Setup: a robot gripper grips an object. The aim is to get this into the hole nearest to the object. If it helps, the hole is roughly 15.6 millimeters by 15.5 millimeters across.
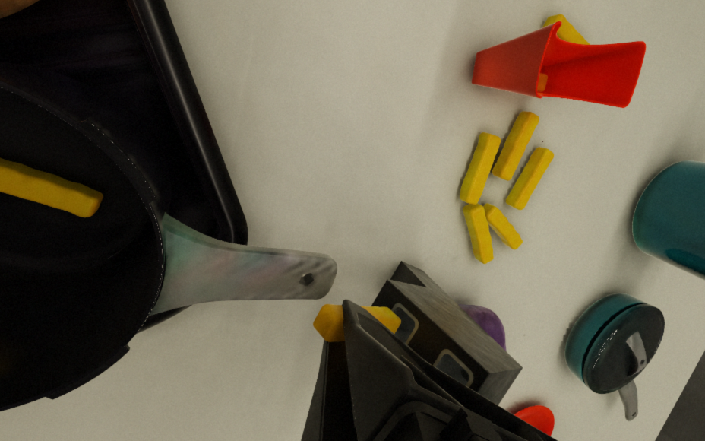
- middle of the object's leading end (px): (391,322)
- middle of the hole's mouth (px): (399,326)
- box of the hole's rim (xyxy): [383, 304, 417, 348]
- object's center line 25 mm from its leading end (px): (363,322)
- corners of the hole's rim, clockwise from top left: (397,304), (417,323), (401,348), (383,328)
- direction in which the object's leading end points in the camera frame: [0.57, 0.25, 0.78]
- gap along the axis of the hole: 2 mm
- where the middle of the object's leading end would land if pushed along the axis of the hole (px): (393,322)
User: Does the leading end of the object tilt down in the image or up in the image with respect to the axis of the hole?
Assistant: up
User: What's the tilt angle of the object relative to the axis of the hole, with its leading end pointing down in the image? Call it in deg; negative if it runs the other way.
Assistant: -2
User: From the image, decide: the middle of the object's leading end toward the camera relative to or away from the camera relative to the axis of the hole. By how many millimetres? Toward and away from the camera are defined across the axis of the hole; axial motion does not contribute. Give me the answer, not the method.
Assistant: 4 mm away
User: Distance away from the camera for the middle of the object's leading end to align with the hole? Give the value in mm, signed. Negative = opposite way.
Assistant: -4
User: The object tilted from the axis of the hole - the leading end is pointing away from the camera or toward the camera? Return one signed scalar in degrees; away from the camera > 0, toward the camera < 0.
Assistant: 4
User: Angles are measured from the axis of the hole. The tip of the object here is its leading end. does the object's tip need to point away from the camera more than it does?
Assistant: no
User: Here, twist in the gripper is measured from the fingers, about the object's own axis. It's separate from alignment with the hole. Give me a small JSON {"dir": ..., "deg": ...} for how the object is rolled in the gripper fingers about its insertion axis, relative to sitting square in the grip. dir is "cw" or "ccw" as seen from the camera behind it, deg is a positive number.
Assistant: {"dir": "ccw", "deg": 6}
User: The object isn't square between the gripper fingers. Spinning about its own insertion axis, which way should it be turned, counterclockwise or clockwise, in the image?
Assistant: clockwise
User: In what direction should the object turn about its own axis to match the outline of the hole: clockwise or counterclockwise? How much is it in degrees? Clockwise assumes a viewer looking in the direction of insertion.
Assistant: 1 degree clockwise
